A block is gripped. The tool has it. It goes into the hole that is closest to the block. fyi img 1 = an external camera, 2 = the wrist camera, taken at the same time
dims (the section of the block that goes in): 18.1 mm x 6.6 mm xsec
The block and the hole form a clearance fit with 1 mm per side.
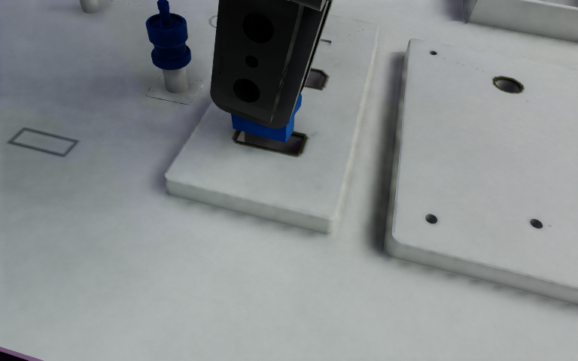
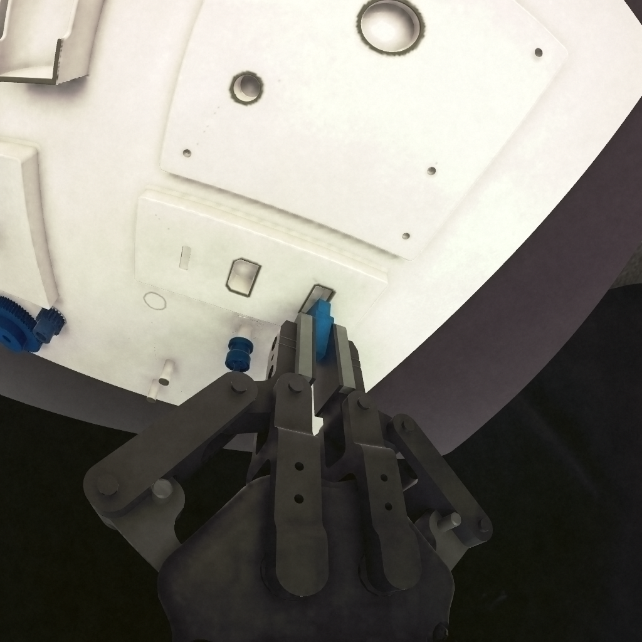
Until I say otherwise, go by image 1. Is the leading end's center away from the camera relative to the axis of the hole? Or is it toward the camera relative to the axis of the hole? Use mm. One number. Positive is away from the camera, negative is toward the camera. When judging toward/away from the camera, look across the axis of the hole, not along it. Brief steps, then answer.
Image 1: leading end at (263, 129), hole at (270, 137)
Image 2: leading end at (315, 311), hole at (316, 302)
Let g be the gap along the axis, d the offset away from image 1's camera, and s the offset to the right in image 1
s ≈ -2.2 mm
In image 1 it looks 2.4 mm out along the axis: 0.74 g + 0.68 d + 0.01 s = 2.4
In image 2 it looks 0.0 mm across the axis (right is positive): -0.99 d + 0.11 s = 0.0
Solving: g = 3.5 mm, d = -0.2 mm
Final answer: -0.2
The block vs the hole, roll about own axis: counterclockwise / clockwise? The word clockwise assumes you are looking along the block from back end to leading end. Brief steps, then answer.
Across its leading end, its midline runs from (237, 122) to (290, 136)
Matched to the hole, that would run from (235, 124) to (291, 134)
So it's rolled about 7° clockwise
Final answer: clockwise
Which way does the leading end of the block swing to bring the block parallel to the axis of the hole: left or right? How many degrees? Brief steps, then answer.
Leading end at (263, 129)
10 mm back along its center line: (262, 102)
If it were straight, that would be at (264, 103)
The difference has a component of 1.7 px left
At about 3.44 px/mm, that's 1.7 / 3.44 = 0.5 mm
Its back end leans asin(0.5 / 10) = 3° that way, so its leading end points right
Final answer: left, 3 deg
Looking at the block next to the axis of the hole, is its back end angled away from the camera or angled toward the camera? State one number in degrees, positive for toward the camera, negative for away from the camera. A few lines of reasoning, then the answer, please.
If it were straight, the block would be seen about 49° from end-on
It's seen about 51° from end-on
Its back end leans 51 - 49 = 2° away from the camera, so its leading end points toward the camera
Final answer: -2
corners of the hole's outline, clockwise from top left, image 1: (243, 122), (304, 136), (298, 153), (235, 139)
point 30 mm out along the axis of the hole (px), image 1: (274, 52)
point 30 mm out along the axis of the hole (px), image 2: (313, 353)
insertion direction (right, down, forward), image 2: [0.03, -0.75, 0.66]
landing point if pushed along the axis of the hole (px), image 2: (315, 305)
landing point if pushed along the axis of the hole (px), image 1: (263, 138)
